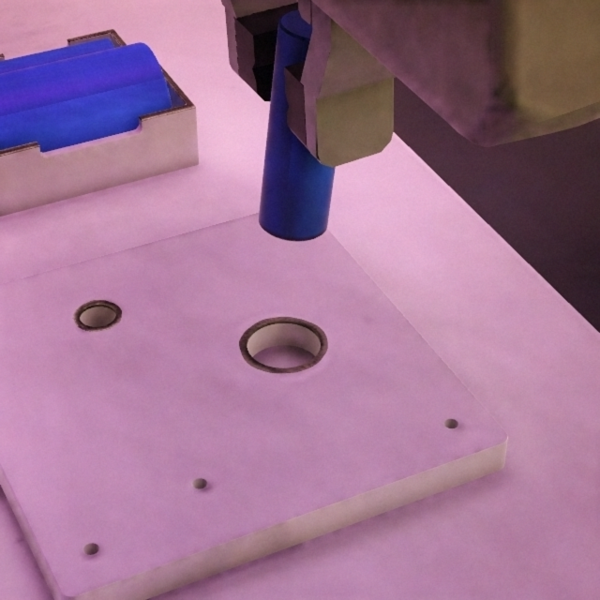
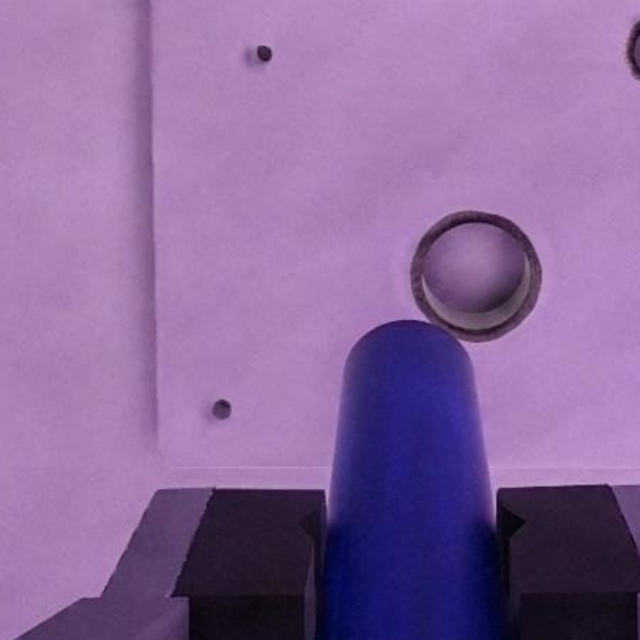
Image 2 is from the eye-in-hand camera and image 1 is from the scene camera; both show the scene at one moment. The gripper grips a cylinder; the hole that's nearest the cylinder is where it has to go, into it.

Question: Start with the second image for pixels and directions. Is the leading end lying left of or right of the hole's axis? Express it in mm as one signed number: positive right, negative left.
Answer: -11
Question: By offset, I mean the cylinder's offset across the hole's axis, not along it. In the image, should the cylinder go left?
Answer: No
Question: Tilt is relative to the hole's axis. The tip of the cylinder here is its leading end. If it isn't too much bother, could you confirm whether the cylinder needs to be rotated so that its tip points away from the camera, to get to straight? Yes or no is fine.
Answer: Yes
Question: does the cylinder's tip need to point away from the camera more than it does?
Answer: yes
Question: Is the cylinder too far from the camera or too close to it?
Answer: Too close to the camera, by 4 mm.
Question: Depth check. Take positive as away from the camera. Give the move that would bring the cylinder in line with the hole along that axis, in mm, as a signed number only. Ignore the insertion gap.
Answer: +4
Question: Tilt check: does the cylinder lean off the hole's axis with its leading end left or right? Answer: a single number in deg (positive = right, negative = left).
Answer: 0
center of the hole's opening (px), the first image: (283, 344)
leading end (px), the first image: (293, 223)
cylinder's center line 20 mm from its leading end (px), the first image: (302, 146)
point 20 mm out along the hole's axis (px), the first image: (283, 280)
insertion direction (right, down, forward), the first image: [0.00, 0.79, 0.61]
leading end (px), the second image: (408, 379)
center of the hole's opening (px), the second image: (476, 276)
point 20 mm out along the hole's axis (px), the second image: (485, 321)
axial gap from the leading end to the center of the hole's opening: 45 mm
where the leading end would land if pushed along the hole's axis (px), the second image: (410, 262)
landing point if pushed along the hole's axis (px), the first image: (294, 373)
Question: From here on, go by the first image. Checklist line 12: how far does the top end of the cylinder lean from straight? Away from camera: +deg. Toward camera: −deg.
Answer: 4°
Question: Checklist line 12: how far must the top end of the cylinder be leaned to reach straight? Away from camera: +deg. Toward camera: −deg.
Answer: -4°
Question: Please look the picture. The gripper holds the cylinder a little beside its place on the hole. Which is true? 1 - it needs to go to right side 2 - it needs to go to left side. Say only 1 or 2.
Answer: 2
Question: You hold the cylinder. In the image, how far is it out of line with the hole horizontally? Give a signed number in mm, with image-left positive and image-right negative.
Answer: -2 mm
